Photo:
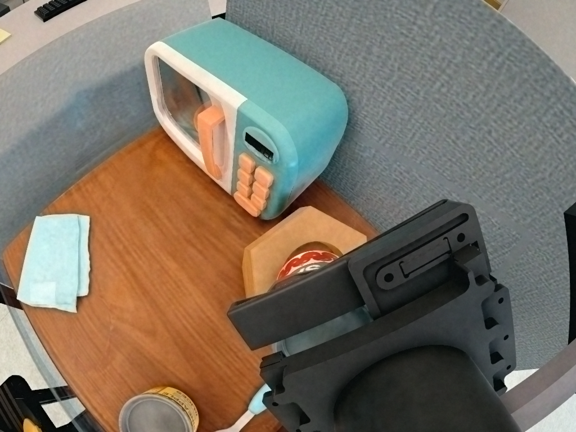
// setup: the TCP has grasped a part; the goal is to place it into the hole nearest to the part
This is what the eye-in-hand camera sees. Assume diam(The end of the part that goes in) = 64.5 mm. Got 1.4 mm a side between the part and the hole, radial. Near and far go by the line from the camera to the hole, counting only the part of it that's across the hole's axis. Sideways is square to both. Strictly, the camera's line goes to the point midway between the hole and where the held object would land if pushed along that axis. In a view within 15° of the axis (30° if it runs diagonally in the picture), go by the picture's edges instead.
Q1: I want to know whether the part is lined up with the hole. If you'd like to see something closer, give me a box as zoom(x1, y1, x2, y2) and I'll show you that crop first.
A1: zoom(200, 160, 410, 370)
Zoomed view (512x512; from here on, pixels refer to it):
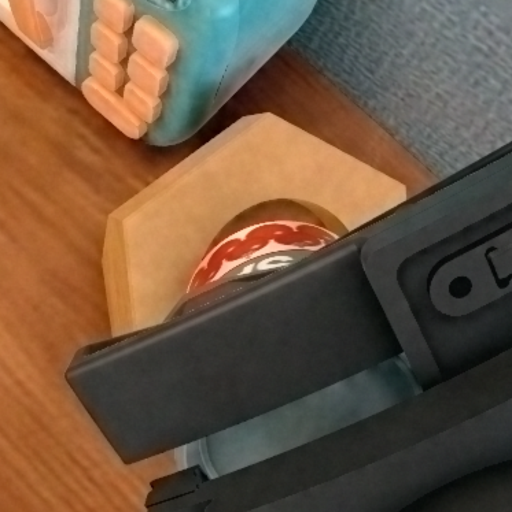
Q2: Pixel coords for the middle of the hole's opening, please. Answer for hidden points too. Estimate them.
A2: x=284, y=291
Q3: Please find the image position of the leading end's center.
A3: x=280, y=311
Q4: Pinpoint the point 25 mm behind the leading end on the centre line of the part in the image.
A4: x=289, y=344
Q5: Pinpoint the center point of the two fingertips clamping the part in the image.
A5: x=258, y=383
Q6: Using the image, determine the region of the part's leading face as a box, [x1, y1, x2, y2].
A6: [184, 220, 374, 393]
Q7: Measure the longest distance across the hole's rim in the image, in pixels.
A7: 186
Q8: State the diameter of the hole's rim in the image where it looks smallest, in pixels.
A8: 165
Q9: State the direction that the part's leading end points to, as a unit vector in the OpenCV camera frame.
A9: [-0.02, -0.16, 0.99]
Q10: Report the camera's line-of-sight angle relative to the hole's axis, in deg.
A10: 27
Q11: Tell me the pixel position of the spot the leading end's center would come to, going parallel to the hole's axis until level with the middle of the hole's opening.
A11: x=262, y=303
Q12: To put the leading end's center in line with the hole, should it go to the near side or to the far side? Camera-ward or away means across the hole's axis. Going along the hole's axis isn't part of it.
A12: Far side
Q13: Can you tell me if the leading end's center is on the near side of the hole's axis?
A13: Yes
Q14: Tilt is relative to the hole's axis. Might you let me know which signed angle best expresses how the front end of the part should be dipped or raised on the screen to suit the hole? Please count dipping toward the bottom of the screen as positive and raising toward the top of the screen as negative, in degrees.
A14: +18°
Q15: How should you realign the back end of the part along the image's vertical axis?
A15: Tilt it up
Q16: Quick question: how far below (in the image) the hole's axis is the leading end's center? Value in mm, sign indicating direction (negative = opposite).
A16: 7
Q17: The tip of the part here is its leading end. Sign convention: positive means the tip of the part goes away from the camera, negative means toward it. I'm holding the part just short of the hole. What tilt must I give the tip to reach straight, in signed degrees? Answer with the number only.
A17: -12
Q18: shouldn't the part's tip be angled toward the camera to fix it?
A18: yes
